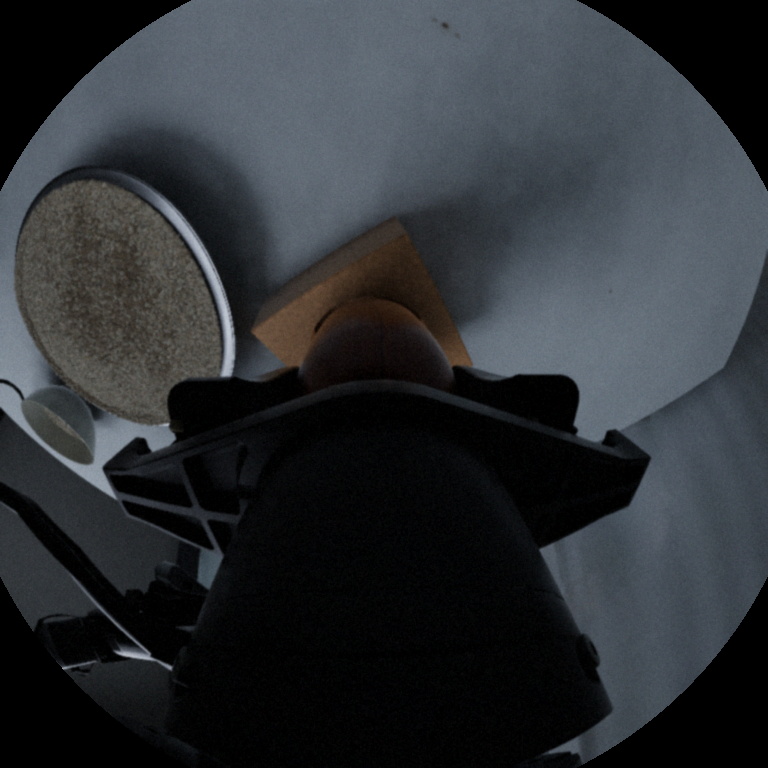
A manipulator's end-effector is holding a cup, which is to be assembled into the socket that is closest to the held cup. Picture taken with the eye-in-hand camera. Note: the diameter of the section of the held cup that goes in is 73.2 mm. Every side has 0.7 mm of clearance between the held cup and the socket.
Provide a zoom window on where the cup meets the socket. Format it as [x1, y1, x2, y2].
[210, 200, 450, 440]
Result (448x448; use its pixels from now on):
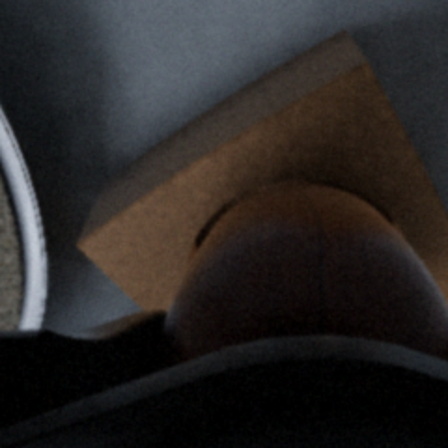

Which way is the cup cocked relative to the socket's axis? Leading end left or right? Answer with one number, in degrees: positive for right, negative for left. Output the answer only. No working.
0.7

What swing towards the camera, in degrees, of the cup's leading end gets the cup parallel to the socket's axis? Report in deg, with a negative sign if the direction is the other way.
4.4

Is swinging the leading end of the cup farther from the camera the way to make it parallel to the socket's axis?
no

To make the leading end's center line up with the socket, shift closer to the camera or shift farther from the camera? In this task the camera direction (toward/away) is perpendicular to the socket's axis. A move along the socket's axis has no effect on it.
farther

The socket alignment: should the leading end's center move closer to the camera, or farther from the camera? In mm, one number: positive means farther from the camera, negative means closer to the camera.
8.0
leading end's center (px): [300, 275]
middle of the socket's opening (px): [299, 279]
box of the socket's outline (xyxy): [187, 179, 409, 357]
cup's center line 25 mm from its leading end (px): [305, 325]
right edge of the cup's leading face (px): [401, 266]
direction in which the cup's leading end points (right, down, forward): [-0.08, -0.64, 0.76]
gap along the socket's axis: 8.4 mm
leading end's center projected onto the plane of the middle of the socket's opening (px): [299, 259]
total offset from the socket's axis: 8.0 mm
